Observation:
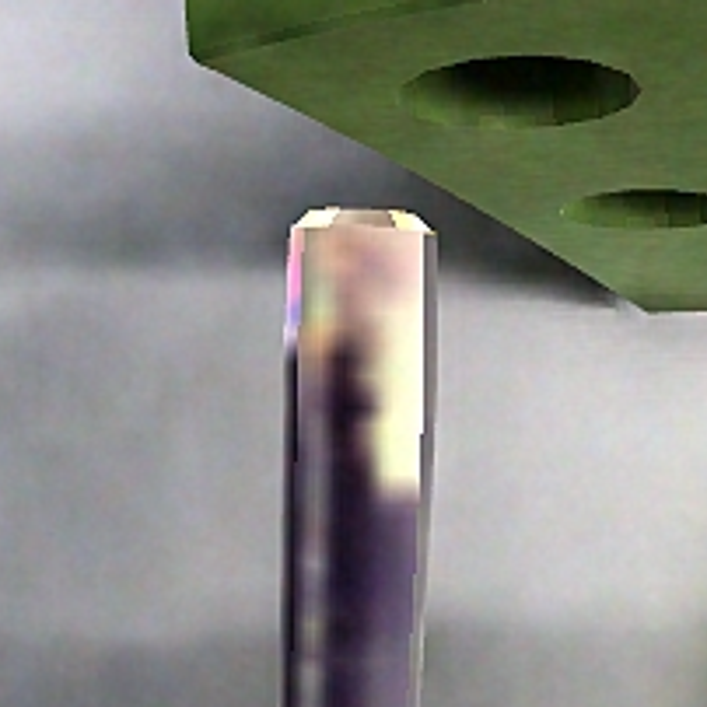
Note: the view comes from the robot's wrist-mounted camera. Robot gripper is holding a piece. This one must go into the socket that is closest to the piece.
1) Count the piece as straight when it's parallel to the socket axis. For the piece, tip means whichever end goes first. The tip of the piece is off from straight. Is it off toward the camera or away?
toward
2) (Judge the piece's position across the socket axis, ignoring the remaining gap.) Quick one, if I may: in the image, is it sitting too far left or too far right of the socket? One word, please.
left
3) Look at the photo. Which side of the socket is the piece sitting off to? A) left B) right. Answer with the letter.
A
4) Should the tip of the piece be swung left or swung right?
It should be swung left.
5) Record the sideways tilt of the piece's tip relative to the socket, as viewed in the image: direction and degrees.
Right, 6°
